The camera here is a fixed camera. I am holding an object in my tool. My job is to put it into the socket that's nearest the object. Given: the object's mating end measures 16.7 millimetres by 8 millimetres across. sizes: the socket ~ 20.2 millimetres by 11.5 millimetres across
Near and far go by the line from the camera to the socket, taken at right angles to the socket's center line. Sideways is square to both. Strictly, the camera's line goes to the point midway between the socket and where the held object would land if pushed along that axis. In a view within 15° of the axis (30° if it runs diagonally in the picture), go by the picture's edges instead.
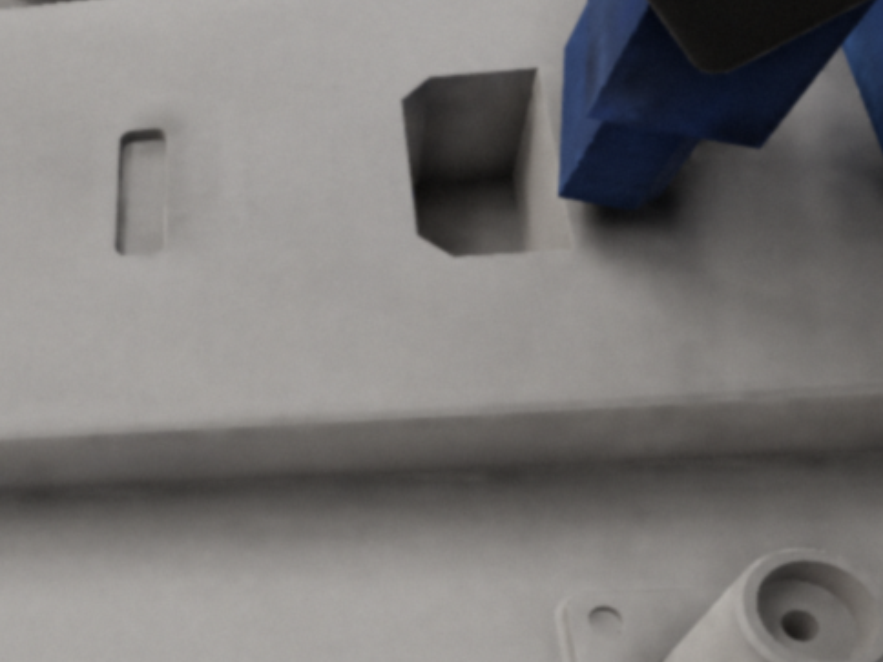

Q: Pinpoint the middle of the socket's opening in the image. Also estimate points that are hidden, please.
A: (482, 159)

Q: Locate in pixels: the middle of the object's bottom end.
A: (610, 128)

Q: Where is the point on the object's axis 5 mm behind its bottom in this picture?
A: (643, 73)

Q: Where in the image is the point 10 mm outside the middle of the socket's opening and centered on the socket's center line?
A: (506, 49)

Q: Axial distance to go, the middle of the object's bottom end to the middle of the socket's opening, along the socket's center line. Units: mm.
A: 2.3 mm

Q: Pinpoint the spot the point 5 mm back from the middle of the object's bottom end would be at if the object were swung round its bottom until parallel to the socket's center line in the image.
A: (629, 72)

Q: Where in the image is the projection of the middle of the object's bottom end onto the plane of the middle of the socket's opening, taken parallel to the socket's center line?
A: (601, 152)

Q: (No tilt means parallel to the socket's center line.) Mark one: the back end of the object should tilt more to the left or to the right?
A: left

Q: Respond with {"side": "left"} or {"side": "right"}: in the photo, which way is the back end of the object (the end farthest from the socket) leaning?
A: {"side": "right"}

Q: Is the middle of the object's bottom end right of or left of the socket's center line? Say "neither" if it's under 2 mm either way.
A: right

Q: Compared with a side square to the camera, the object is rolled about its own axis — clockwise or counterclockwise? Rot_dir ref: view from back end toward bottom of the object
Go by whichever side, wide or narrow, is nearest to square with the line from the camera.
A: counterclockwise

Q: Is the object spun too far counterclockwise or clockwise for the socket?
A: Clockwise

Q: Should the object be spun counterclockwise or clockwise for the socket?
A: Counterclockwise
